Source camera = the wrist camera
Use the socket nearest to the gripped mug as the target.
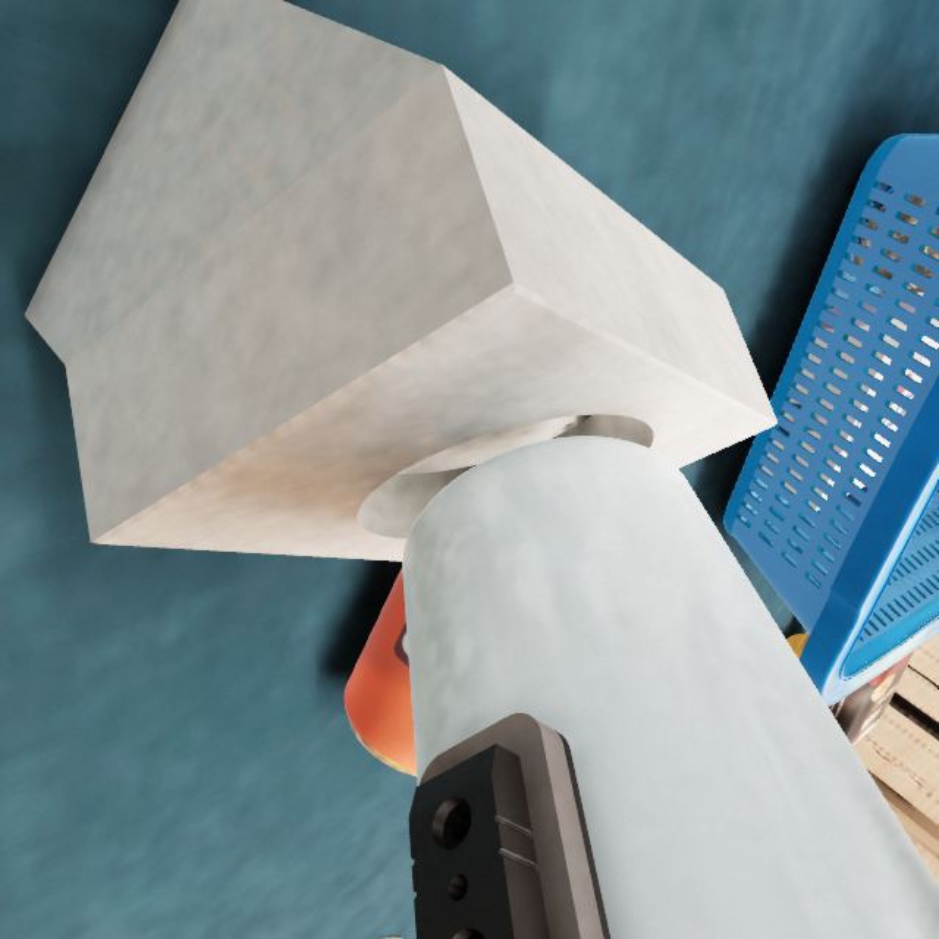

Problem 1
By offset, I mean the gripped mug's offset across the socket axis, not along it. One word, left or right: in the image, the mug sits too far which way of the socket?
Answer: right
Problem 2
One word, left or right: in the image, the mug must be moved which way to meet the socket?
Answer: left
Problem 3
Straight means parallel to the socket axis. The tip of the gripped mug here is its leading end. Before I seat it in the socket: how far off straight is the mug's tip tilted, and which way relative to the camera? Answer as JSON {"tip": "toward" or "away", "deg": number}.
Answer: {"tip": "away", "deg": 24}
